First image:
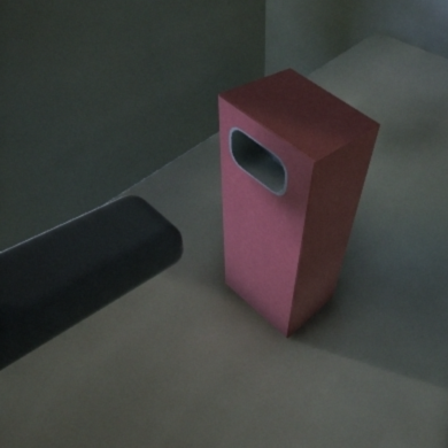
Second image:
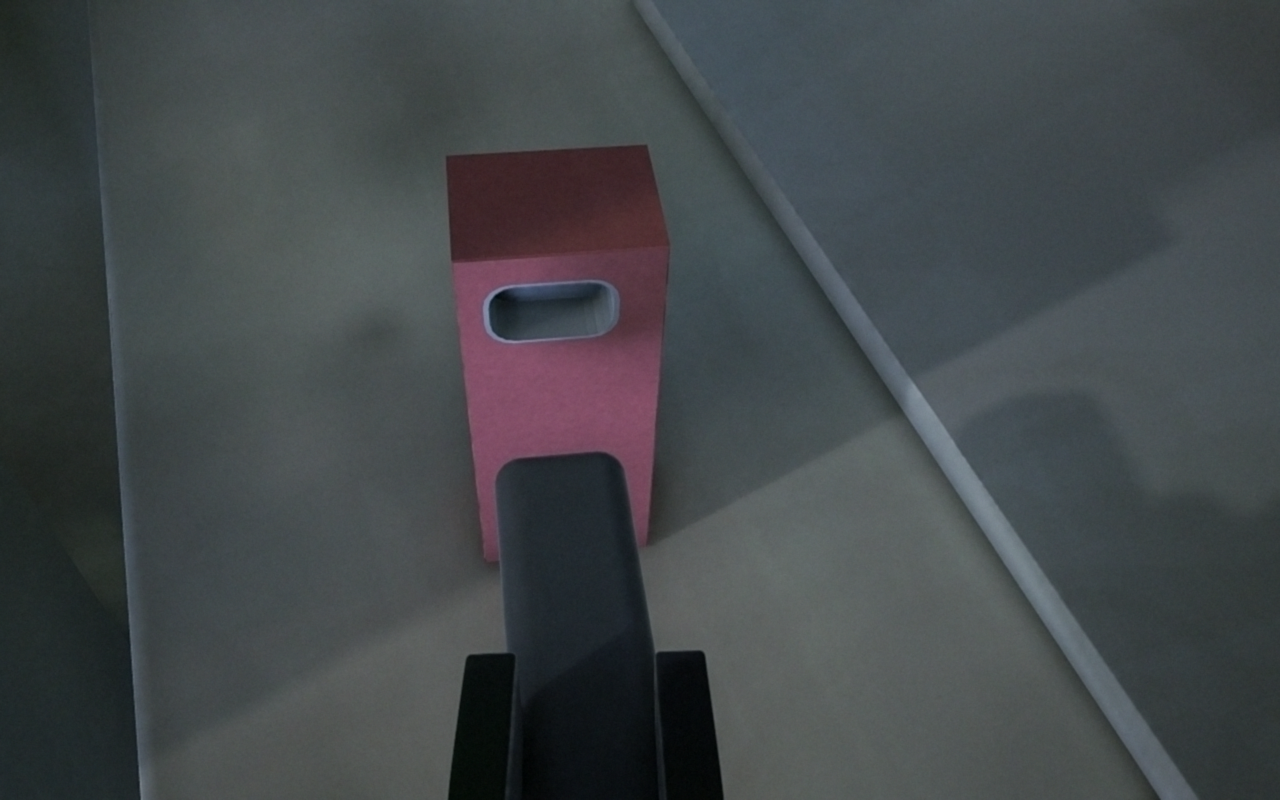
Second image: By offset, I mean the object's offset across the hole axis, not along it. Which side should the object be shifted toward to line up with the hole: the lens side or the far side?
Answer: the lens side
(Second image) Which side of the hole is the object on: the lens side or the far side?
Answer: the far side
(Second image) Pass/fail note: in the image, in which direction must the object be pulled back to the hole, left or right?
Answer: Right
